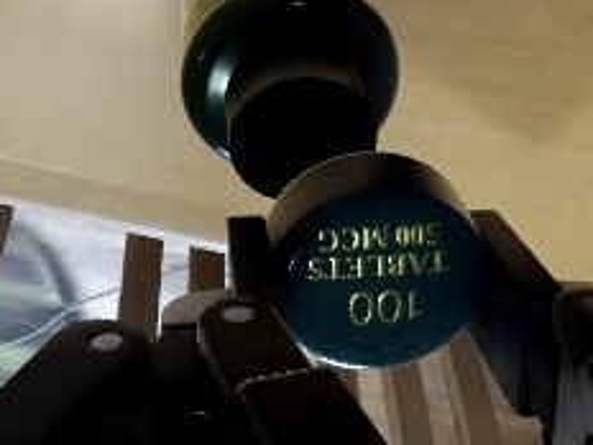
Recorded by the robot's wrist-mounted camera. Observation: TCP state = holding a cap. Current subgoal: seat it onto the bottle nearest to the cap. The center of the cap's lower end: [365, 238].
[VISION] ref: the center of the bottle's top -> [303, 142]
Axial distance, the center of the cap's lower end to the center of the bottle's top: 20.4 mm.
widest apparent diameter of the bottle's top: 150 px
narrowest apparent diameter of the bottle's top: 124 px
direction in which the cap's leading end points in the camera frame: [0.00, -0.46, 0.89]
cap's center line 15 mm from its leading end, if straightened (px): [380, 293]
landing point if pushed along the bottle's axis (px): [347, 176]
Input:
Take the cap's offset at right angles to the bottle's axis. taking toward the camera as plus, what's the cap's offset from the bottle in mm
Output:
-11.1 mm
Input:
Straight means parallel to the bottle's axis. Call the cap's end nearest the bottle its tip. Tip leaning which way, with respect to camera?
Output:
Away from the camera.
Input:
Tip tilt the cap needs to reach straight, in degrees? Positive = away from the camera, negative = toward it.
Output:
-4°
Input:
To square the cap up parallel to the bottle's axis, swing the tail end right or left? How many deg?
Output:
right, 1°
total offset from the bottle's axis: 13.3 mm
